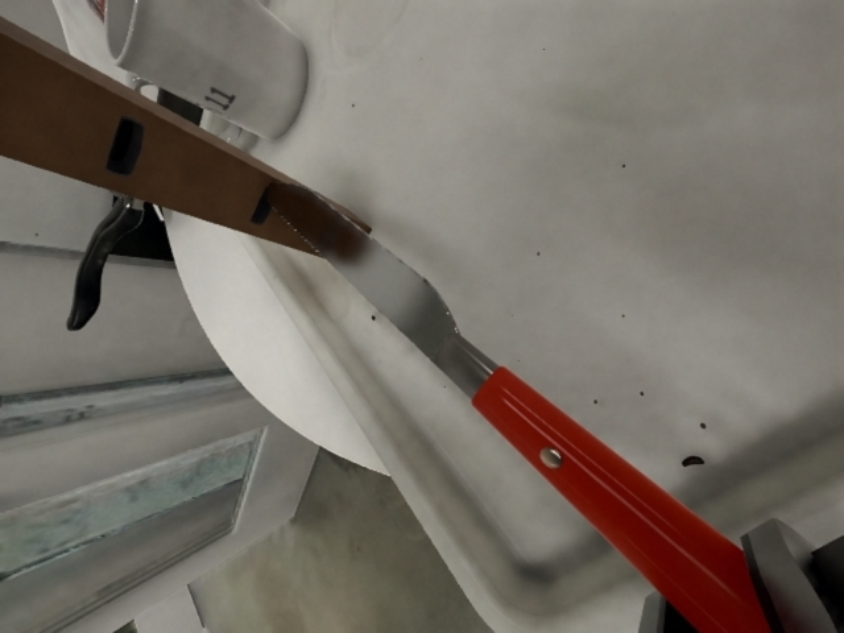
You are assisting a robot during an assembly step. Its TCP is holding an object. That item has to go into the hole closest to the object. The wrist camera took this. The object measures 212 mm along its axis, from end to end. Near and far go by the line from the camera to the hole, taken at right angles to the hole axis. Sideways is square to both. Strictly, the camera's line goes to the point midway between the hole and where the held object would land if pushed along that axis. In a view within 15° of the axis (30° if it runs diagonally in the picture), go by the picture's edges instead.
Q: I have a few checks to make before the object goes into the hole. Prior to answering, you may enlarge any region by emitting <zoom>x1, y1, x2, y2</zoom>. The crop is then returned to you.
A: <zoom>210, 110, 350, 250</zoom>
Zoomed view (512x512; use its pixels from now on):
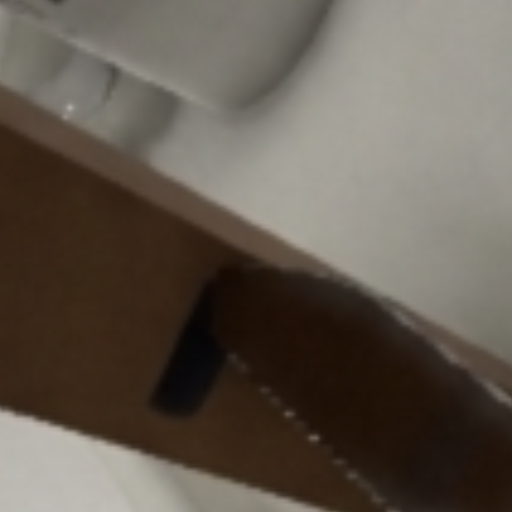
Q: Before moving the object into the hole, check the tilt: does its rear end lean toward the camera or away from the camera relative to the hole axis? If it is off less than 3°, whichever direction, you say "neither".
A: neither
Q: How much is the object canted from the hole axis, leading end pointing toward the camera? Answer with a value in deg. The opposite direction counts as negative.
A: 1
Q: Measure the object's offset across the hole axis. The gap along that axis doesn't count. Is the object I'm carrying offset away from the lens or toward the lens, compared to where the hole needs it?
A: It's offset toward the lens.
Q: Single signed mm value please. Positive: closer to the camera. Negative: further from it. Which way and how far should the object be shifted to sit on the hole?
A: -5.8
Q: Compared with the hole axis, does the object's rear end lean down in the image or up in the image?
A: up
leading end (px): x=219, y=278
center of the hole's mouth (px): x=201, y=352
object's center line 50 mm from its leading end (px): x=448, y=474
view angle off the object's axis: 30°
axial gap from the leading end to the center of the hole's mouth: 1.1 mm
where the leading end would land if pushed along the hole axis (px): x=215, y=274
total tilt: 2°
